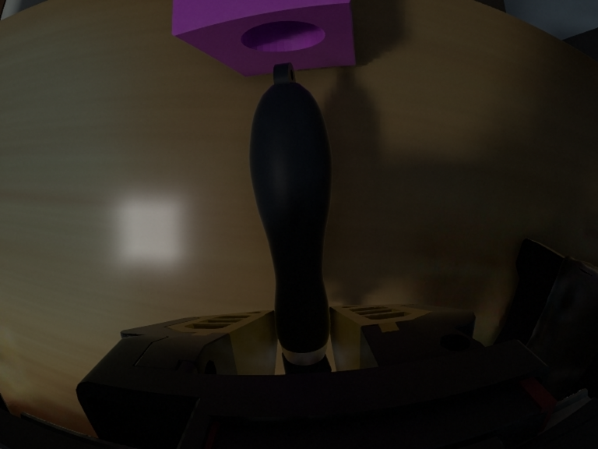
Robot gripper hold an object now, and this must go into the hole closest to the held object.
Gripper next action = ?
It's lined up and straight, so slide it straight in.
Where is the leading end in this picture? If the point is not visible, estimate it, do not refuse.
[283, 63]
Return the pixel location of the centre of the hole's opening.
[282, 38]
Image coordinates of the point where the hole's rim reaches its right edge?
[325, 36]
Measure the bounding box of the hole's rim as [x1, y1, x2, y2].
[241, 21, 325, 51]
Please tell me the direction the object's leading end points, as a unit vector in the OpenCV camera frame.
[-0.07, -0.97, -0.23]
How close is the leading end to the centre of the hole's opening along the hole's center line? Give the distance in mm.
10.0 mm
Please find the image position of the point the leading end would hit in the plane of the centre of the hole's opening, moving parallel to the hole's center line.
[282, 37]
